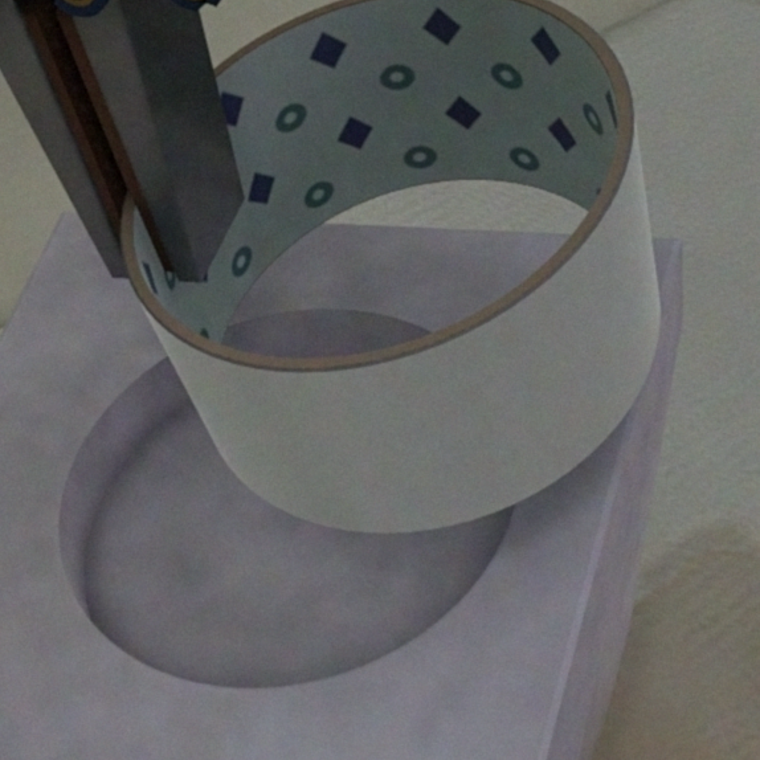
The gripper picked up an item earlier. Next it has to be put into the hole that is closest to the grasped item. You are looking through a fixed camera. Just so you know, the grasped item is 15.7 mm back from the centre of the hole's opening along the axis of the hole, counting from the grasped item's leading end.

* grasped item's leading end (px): (419, 341)
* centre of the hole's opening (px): (279, 484)
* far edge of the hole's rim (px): (240, 321)
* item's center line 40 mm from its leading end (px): (367, 182)
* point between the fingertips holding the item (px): (173, 224)
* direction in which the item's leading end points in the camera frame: [0.37, 0.51, 0.77]
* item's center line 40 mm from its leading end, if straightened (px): (384, 172)
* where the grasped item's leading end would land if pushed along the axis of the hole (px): (431, 397)

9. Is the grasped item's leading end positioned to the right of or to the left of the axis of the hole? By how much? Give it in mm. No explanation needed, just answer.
right, 30.9 mm

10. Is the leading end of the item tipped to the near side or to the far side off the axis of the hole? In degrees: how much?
far side, 1 deg

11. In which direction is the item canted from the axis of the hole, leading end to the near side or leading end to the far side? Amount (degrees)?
far side, 1 deg

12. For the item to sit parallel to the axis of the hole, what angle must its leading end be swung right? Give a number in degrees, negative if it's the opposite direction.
-4

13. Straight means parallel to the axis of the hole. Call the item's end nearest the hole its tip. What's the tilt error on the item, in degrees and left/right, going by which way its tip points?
4° right

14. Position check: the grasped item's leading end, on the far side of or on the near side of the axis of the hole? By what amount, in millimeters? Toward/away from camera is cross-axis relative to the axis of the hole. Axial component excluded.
far side, 9.9 mm

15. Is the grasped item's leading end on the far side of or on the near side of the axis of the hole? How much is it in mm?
far side, 9.9 mm
